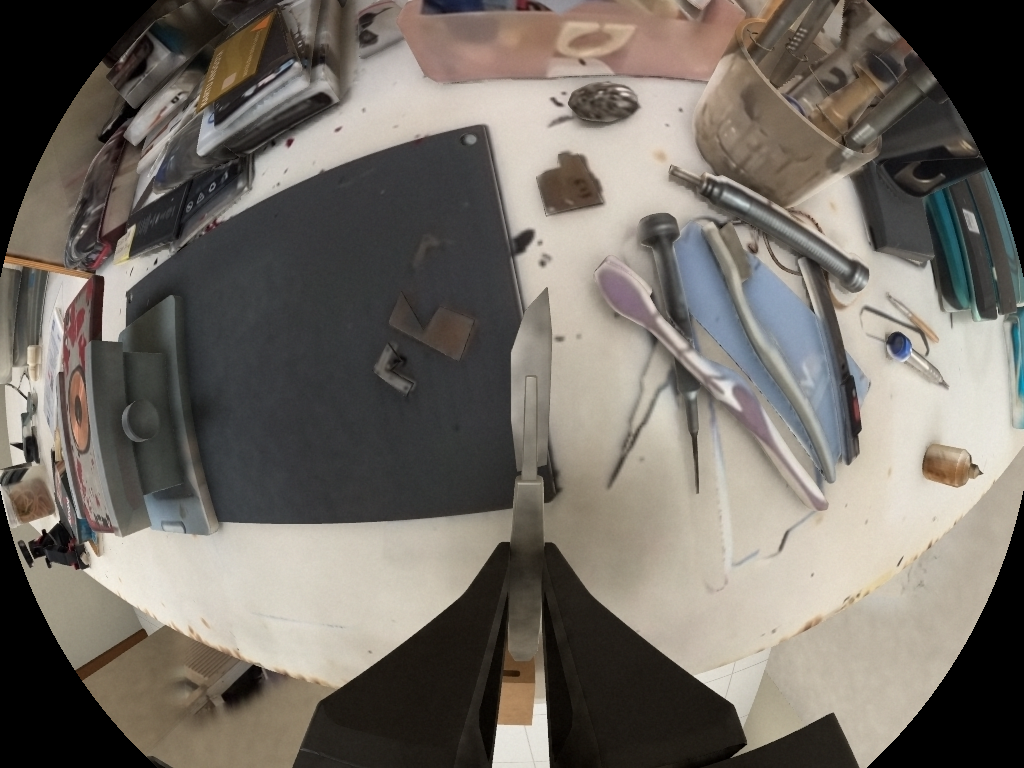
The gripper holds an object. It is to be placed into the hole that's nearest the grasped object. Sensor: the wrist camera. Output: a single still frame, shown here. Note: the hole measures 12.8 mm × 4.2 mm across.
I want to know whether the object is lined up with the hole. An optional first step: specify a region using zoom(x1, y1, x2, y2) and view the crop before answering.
zoom(450, 580, 590, 720)
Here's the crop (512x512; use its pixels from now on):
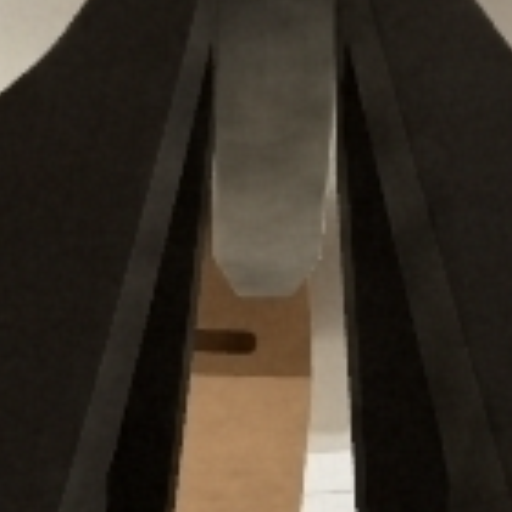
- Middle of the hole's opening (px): (203, 340)
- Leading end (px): (265, 288)
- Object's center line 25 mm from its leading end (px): (269, 191)
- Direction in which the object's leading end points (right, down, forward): [0.00, 0.94, 0.35]
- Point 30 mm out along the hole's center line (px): (205, 169)
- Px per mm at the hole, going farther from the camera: 5.4
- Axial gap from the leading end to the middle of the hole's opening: 10.7 mm
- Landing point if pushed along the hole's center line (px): (262, 345)

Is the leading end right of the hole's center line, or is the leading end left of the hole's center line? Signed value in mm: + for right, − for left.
7.2

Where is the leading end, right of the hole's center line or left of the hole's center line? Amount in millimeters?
7.2 mm right

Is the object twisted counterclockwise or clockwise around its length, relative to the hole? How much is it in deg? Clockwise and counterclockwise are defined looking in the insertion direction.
1.1° counterclockwise

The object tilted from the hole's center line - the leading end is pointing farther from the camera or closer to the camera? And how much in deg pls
19.3° farther

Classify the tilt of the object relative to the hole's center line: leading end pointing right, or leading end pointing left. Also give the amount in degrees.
0.6° right
